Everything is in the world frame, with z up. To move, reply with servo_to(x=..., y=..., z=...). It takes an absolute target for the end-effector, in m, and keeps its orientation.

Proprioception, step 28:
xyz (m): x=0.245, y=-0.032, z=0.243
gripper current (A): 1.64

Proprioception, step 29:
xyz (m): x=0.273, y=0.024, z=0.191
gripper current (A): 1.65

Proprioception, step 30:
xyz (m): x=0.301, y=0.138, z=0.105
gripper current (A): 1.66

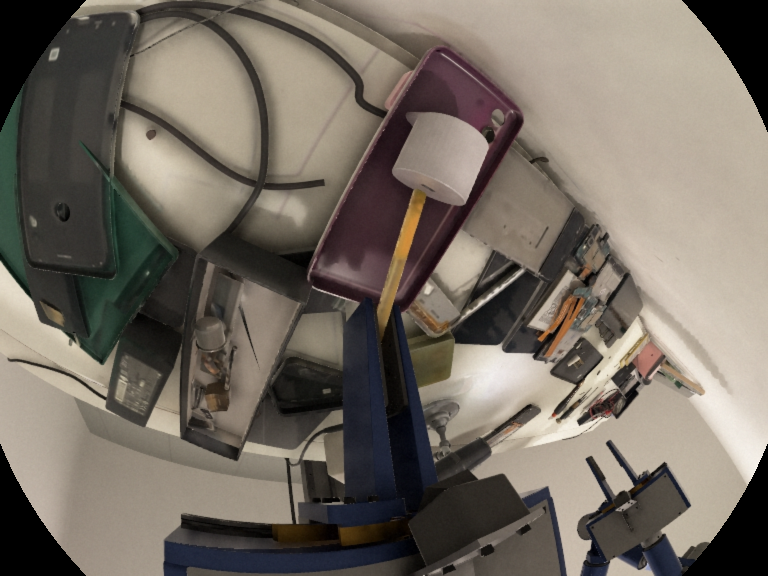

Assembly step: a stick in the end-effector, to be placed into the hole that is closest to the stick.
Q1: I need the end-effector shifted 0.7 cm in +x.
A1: servo_to(x=0.308, y=0.138, z=0.105)
